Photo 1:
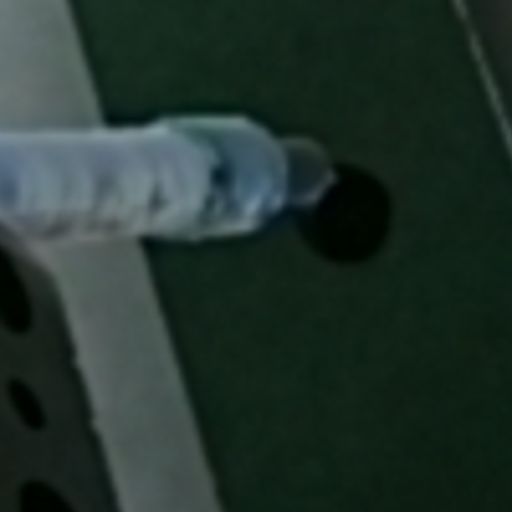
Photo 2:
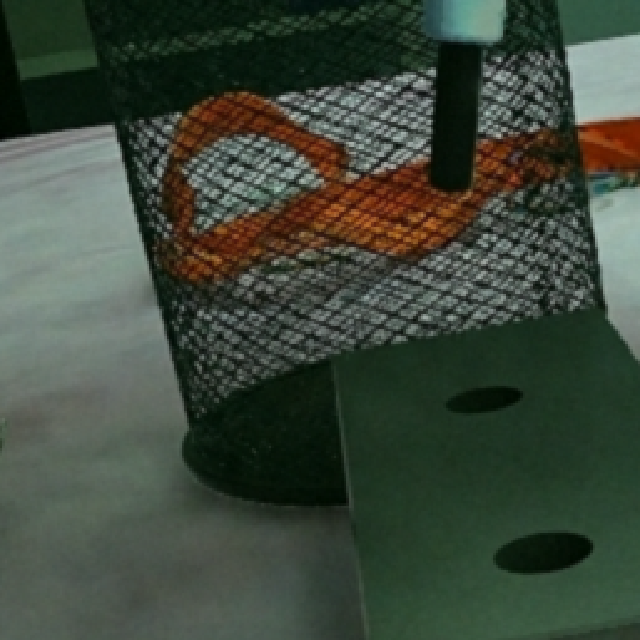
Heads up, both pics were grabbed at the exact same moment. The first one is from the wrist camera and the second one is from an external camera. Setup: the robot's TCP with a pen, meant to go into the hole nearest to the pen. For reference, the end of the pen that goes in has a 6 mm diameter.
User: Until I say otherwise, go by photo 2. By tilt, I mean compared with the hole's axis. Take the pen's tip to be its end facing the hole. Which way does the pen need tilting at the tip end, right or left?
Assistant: Right
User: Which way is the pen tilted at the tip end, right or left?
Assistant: Left
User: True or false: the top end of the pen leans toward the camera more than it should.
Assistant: False
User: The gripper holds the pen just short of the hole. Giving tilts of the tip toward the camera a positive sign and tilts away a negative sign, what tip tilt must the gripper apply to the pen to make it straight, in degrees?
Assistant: -2.2°
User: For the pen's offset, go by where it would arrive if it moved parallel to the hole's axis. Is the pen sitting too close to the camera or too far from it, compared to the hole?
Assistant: Too close
